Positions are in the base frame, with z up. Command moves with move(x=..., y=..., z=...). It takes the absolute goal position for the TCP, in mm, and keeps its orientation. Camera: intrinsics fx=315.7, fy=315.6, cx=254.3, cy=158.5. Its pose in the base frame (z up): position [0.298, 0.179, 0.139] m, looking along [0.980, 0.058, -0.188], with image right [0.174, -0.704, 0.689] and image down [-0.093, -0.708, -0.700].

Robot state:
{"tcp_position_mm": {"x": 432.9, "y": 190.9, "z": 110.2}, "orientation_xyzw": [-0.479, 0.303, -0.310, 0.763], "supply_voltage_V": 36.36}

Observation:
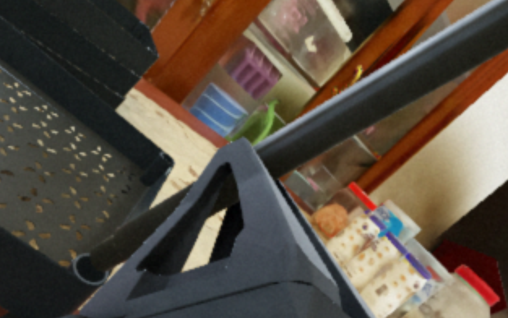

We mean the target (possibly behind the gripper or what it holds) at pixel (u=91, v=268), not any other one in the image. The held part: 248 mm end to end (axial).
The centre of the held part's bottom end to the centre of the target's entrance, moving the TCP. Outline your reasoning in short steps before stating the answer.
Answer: Now at {"x": 432.9, "y": 190.9, "z": 110.2}
Move by {"x": -5.0, "y": -0.8, "z": -3.3}
x: 432.9 - 5.0 = 427.9
y: 190.9 - 0.8 = 190.1
z: 110.2 - 3.3 = 106.9
=> move(x=427.9, y=190.1, z=106.9)

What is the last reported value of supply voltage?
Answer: 36.36 V
